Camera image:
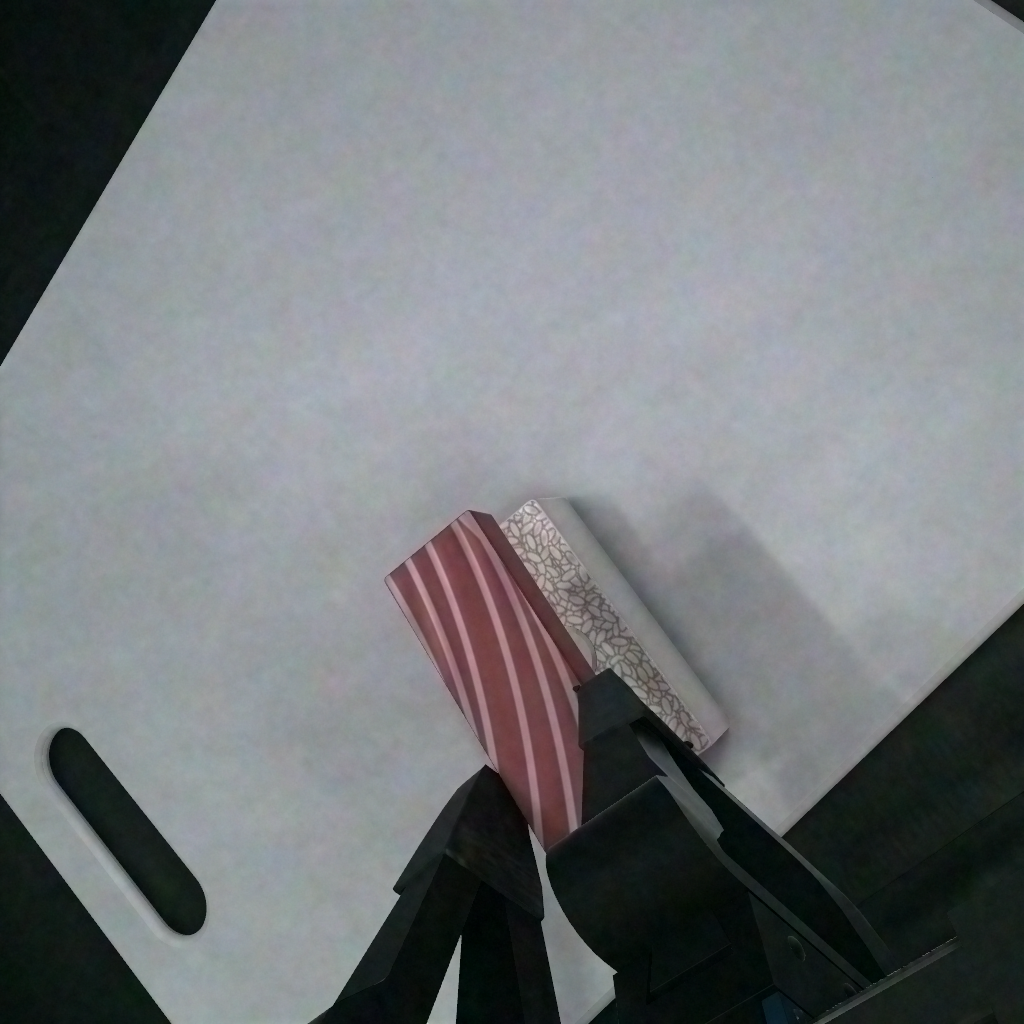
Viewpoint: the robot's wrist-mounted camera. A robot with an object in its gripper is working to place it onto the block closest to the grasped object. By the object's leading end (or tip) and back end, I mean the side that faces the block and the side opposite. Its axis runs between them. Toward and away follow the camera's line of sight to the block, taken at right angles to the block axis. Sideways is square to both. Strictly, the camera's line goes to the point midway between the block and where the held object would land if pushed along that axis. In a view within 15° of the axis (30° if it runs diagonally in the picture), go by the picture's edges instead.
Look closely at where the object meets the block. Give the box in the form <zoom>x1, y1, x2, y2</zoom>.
<zoom>370, 350, 930, 910</zoom>
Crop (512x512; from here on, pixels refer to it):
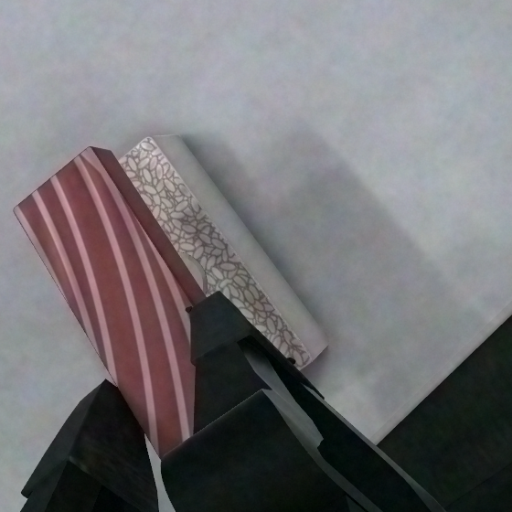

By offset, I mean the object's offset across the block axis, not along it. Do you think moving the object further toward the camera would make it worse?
Yes

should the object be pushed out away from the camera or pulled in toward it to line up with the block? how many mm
pushed out away from the camera, 9.1 mm

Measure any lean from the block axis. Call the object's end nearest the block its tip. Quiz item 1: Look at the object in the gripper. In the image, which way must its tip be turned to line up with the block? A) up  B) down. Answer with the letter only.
A

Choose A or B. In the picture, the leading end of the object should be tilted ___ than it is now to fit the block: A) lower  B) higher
B

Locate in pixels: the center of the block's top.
(176, 283)

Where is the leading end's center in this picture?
(157, 317)

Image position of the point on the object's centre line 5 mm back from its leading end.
(147, 318)

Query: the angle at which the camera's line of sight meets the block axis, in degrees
23°

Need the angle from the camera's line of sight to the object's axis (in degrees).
25°

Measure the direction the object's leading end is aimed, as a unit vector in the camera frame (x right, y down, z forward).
[0.45, 0.10, 0.89]

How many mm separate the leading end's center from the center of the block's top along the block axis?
39.1 mm

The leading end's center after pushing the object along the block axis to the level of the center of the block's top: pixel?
(215, 287)

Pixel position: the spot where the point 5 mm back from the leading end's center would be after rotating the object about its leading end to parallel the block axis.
(149, 322)
